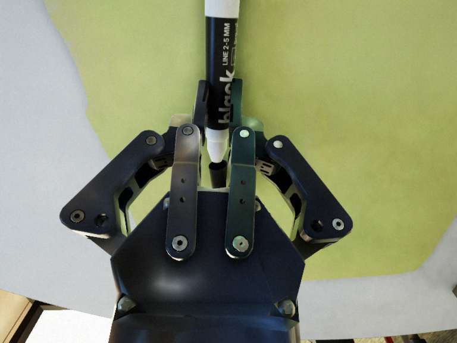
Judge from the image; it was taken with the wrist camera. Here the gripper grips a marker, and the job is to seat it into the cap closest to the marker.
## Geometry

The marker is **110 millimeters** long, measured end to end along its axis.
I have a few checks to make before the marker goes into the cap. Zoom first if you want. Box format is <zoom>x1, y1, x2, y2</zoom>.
<zoom>180, 100, 280, 200</zoom>
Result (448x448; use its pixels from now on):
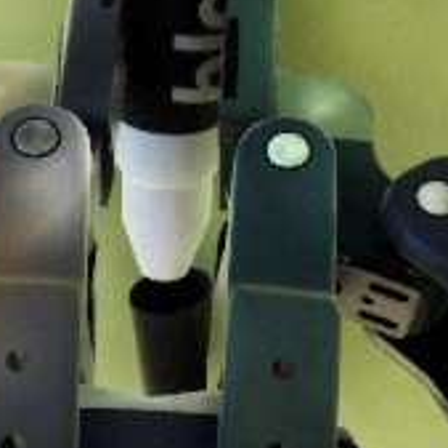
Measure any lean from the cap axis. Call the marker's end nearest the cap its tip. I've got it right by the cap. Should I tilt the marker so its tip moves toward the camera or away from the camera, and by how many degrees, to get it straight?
Tip toward the camera, 3°
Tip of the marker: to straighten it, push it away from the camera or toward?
Toward
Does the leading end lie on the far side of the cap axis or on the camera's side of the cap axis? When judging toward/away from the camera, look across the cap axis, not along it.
Camera's side
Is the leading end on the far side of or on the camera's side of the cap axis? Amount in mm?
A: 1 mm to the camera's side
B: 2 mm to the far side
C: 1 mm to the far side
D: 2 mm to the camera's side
D
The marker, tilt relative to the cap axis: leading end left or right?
Left
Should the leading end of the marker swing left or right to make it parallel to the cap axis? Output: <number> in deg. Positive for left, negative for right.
-13
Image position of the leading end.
[164, 267]
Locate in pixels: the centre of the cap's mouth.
[170, 290]
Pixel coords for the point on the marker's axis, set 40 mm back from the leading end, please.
[172, 38]
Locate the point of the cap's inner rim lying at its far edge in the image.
[165, 269]
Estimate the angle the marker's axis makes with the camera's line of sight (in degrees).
58 degrees
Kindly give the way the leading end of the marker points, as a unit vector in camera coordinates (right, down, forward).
[-0.06, 0.82, 0.57]
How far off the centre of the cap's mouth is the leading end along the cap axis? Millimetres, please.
6 mm
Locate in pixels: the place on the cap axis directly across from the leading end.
[164, 261]
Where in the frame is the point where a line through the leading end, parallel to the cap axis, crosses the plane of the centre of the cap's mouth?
[170, 297]
